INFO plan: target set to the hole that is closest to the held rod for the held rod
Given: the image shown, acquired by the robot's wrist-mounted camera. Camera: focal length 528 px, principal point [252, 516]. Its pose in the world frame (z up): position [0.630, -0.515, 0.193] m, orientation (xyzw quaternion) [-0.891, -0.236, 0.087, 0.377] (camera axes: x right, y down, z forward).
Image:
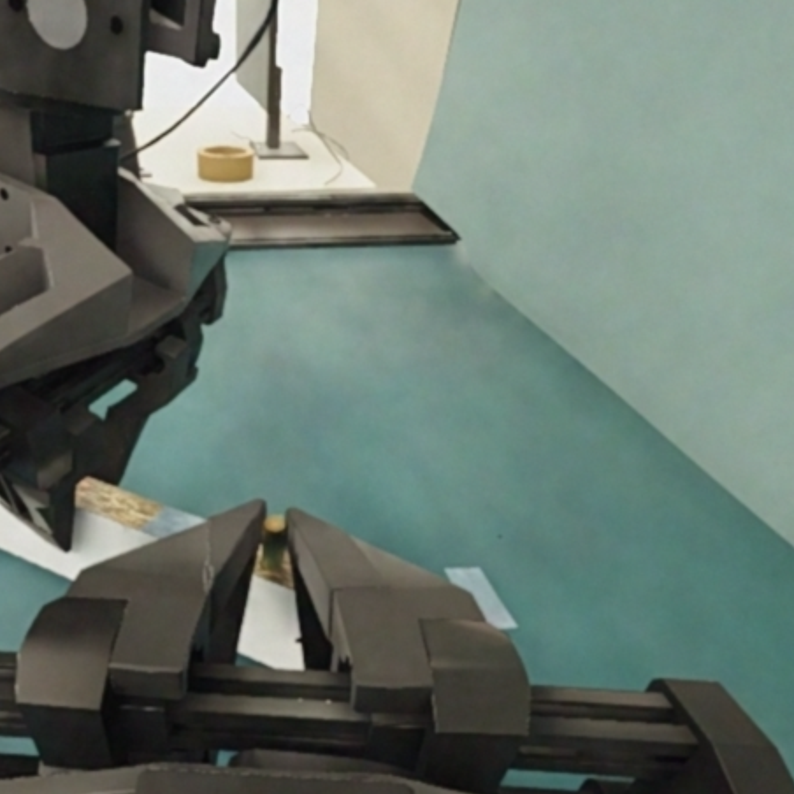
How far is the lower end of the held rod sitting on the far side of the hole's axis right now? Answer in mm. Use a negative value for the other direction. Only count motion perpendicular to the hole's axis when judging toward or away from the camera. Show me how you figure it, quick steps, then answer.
Lower end at [272, 563], hole at [270, 562]
Gap along the axis ≈ 3.4 mm
Pushed straight in, it lands at [271, 570]
Its miss has a component of 7.3 px closer to the camera
Scale that way ≈ 2.23 px/mm
Offset = 7.3 / 2.23 = 3.3 mm
=> -3.3
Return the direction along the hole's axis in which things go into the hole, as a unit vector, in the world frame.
[0.00, 0.00, -1.00]
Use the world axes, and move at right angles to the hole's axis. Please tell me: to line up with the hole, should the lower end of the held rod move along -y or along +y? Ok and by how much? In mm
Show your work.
Move right ≈ -0.6 mm, along [0.91, 0.41, 0.00]
Move farther from the camera ≈ 3.3 mm, along [-0.41, 0.91, 0.00]
y: -0.6 × 0.41 + 3.3 × 0.91 = 2.8 mm
=> 2.8 mm +y
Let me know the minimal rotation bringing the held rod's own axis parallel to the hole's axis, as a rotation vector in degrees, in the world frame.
[-10, -5, 0]
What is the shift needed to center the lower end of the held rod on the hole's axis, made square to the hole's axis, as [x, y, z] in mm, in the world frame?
[-1.9, 2.7, 0.0]
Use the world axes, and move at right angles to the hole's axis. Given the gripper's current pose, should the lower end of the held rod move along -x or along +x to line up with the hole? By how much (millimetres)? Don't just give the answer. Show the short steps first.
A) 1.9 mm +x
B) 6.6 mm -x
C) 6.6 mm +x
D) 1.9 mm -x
Move right ≈ -0.6 mm, along [0.91, 0.41, 0.00]
Move farther from the camera ≈ 3.3 mm, along [-0.41, 0.91, 0.00]
x: -0.6 × 0.91 + 3.3 × -0.41 = -1.9 mm
=> D
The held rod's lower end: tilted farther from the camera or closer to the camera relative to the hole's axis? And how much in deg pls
11° farther
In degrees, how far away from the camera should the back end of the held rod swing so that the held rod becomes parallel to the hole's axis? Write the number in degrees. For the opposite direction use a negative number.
11
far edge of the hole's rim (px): [271, 554]
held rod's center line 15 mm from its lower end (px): [274, 540]
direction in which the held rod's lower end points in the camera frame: [-0.01, 0.57, 0.82]
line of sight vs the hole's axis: 41°
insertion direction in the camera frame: [-0.02, 0.71, 0.70]
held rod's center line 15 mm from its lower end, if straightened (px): [274, 533]
